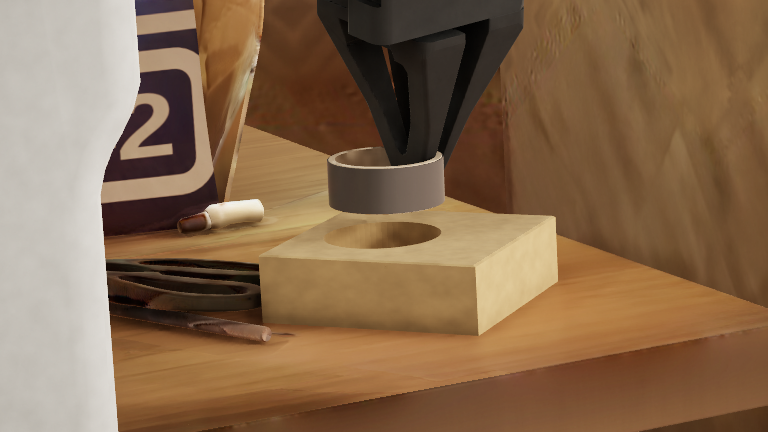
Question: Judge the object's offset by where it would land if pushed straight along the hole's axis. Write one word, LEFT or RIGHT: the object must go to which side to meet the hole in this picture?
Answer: LEFT
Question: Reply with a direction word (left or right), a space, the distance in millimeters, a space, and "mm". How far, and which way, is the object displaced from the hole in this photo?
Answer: right 2.4 mm
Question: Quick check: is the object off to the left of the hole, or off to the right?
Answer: It's off to the right.
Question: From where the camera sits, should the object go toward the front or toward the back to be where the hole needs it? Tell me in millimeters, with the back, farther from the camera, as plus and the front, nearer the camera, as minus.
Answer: -6.3 mm
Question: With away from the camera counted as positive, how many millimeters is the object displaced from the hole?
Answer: 6.3 mm
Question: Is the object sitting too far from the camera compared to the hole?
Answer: Yes
